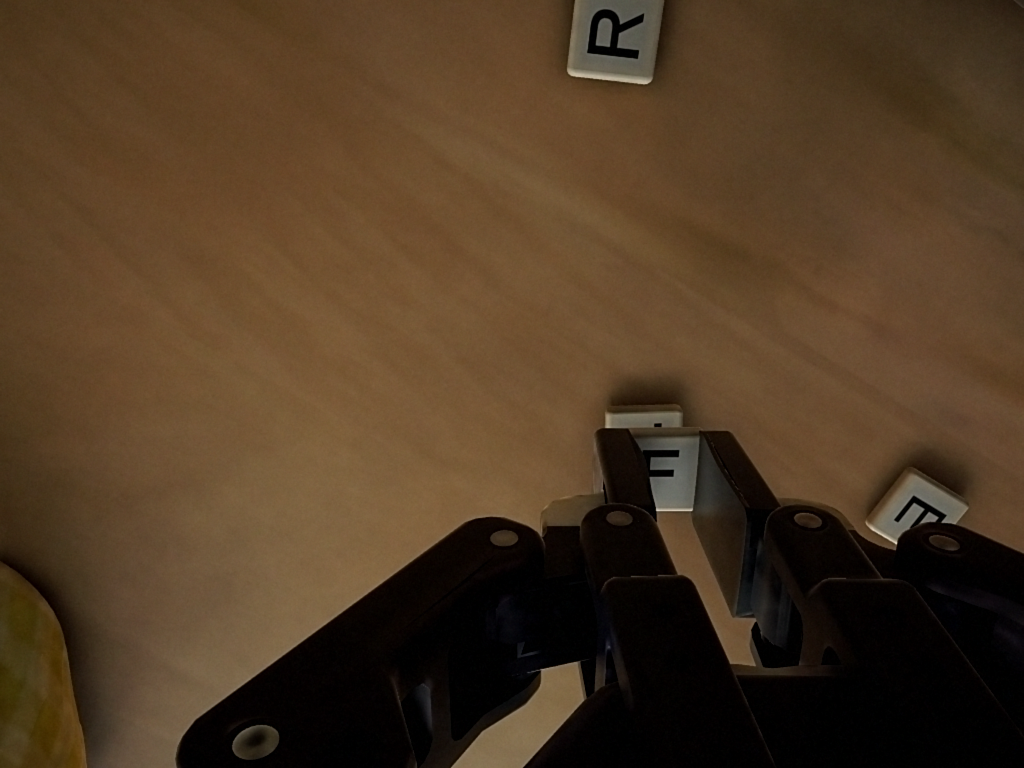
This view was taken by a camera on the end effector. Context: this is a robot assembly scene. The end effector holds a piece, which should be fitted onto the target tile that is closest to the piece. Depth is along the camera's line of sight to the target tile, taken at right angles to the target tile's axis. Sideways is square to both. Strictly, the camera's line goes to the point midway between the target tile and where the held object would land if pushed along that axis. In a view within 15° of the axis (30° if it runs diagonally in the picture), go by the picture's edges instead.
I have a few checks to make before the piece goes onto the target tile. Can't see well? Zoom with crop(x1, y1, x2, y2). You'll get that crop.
crop(560, 330, 760, 530)
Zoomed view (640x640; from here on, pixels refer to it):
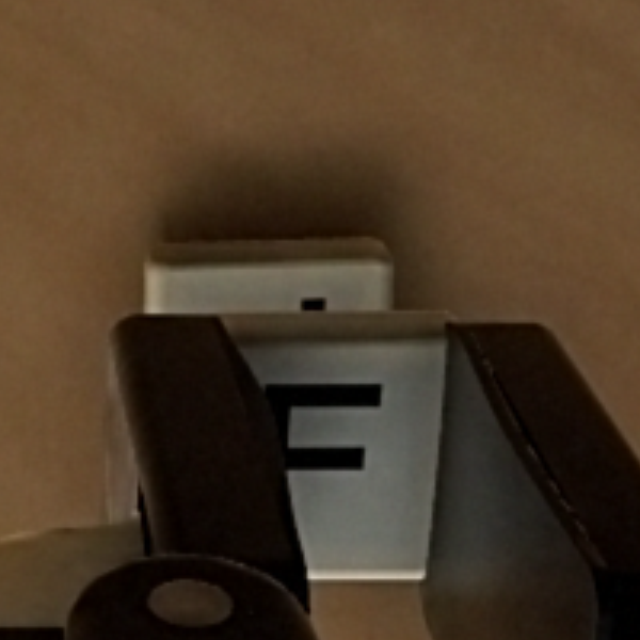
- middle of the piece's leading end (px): [310, 433]
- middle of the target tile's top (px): [271, 369]
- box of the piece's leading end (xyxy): [166, 304, 459, 556]
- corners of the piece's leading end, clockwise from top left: [176, 306], [459, 304], [438, 555], [166, 556]
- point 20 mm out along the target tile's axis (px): [318, 471]
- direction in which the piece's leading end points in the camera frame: [0.00, -0.35, 0.94]
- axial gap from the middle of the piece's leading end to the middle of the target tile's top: 23.4 mm
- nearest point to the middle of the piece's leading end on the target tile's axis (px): [327, 490]
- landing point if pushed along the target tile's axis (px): [255, 317]
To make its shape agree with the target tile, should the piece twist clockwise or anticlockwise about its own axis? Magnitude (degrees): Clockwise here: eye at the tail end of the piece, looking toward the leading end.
1° anticlockwise
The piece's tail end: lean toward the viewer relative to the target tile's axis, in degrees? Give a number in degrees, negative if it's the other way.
-4
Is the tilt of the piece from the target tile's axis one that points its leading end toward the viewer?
yes
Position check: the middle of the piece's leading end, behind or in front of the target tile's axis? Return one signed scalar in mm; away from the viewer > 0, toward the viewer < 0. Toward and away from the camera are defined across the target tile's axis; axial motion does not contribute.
-4.4
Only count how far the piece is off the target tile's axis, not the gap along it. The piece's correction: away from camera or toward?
Away from the camera.
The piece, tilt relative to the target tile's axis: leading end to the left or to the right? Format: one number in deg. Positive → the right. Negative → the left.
2
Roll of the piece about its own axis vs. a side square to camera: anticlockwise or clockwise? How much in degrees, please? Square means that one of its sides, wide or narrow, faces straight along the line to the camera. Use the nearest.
22° clockwise
